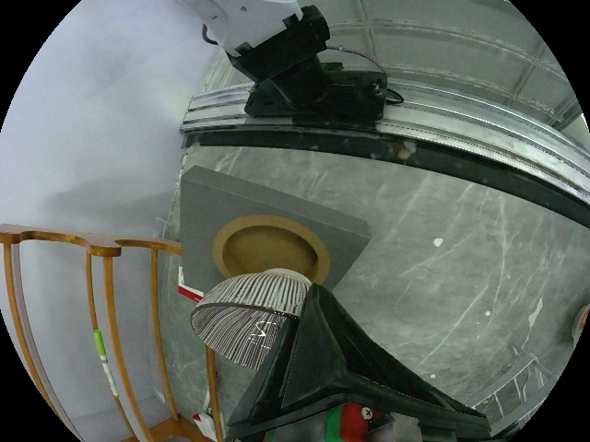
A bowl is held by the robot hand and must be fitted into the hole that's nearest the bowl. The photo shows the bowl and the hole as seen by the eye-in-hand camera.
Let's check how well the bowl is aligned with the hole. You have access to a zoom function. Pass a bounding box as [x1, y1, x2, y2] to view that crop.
[150, 220, 350, 420]
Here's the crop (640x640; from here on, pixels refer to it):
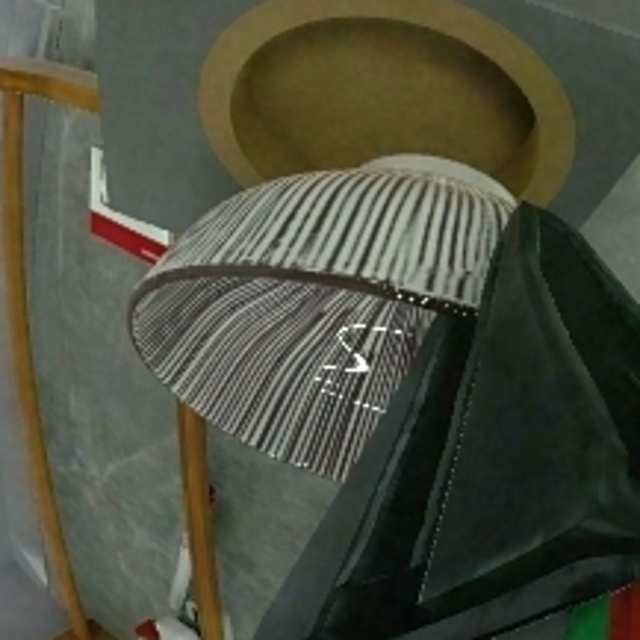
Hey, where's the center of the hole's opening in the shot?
(381, 144)
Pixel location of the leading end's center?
(431, 219)
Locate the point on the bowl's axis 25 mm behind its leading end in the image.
(411, 297)
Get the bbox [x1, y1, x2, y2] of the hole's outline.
[229, 16, 539, 236]
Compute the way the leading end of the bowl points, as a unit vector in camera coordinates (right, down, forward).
[0.16, -0.53, 0.83]
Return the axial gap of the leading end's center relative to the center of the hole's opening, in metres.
0.0029
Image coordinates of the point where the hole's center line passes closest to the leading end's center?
(379, 153)
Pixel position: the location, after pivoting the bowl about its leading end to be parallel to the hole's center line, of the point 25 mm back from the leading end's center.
(421, 300)
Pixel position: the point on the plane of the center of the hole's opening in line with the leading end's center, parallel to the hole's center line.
(432, 210)
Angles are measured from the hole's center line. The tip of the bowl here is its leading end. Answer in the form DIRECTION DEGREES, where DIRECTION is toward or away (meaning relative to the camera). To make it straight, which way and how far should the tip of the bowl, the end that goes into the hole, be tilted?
toward 2
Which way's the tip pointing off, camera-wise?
Away from the camera.
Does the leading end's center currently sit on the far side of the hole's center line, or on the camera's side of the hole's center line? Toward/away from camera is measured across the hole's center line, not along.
far side
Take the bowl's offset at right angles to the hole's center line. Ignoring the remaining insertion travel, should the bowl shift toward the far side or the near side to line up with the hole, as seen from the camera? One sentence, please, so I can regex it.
It should shift toward the near side.
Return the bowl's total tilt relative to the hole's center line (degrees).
6
